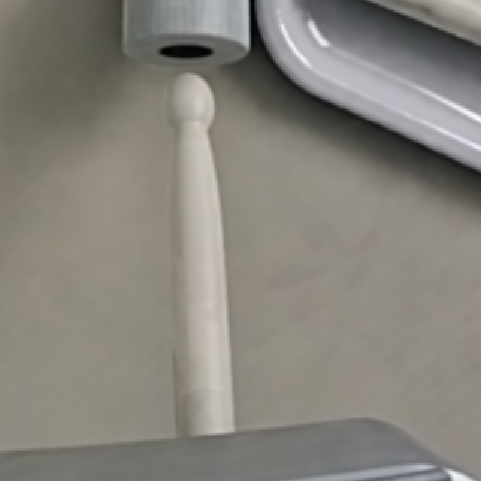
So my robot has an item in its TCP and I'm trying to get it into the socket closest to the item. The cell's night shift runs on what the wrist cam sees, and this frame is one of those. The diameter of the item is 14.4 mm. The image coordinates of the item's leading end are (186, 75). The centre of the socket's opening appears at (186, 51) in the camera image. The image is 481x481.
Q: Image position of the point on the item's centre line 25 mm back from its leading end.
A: (190, 156)

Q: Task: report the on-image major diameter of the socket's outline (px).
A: 53

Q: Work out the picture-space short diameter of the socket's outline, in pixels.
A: 14

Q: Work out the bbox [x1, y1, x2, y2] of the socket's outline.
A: [159, 44, 212, 58]

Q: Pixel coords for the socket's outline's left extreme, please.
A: (159, 51)

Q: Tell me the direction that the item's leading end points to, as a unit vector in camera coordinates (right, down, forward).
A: [-0.04, -0.94, 0.34]

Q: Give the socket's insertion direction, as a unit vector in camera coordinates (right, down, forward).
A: [0.01, -1.00, 0.06]

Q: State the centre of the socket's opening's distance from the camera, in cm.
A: 24.4 cm

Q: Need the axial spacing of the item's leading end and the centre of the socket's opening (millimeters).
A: 7.8

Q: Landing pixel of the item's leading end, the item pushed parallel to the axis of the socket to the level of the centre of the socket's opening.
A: (186, 49)

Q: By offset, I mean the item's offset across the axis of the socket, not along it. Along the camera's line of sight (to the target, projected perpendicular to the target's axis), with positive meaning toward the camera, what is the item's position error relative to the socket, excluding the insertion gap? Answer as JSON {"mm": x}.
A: {"mm": 2.8}

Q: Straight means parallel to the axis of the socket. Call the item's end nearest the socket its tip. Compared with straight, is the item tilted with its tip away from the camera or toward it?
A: It's tilted with its tip away from the camera.

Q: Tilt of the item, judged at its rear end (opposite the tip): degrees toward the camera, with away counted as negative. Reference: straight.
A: 16°

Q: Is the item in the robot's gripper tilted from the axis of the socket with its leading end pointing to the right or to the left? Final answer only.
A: left

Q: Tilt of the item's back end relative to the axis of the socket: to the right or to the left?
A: right
